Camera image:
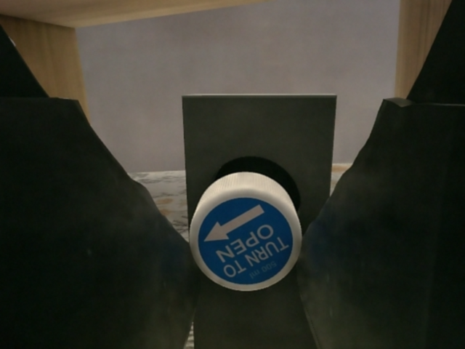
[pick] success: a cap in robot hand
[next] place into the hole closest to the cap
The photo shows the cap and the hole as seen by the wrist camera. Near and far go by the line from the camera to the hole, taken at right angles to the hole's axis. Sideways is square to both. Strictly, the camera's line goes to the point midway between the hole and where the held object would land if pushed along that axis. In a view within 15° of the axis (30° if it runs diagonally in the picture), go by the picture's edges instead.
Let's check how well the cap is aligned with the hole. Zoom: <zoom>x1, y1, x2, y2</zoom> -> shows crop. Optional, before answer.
<zoom>170, 120, 340, 290</zoom>
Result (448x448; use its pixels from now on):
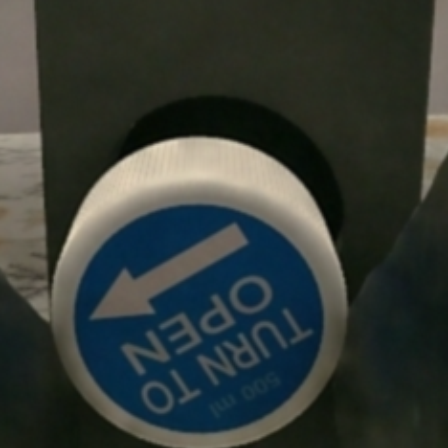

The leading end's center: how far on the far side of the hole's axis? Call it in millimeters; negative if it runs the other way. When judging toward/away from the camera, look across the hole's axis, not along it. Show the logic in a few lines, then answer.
Leading end at (198, 262), hole at (215, 218)
Gap along the axis ≈ 10.1 mm
Pushed straight in, it lands at (212, 231)
Its miss has a component of 13.0 px away from the camera
Scale that way ≈ 7.38 px/mm
Offset = 13.0 / 7.38 = 1.8 mm
=> 1.8

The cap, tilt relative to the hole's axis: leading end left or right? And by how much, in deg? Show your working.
Leading end at (198, 262)
10 mm back along its center line: (198, 299)
If it were straight, that would be at (182, 299)
The difference has a component of 14.5 px right
At about 9.63 px/mm, that's 14.5 / 9.63 = 1.5 mm
Its back end leans asin(1.5 / 10) = 9° that way, so its leading end points left
=> Left, 9°

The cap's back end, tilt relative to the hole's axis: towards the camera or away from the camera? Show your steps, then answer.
Leading end at (198, 262)
10 mm back along its center line: (198, 299)
If it were straight, that would be at (182, 299)
The difference has a component of 6.9 px towards the camera
At about 8.6 px/mm, that's 6.9 / 8.6 = 0.8 mm
Its back end leans asin(0.8 / 10) = 5° that way, so its leading end points away from the camera
=> Towards
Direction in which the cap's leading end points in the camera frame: [0.04, -0.25, 0.97]
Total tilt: 10°
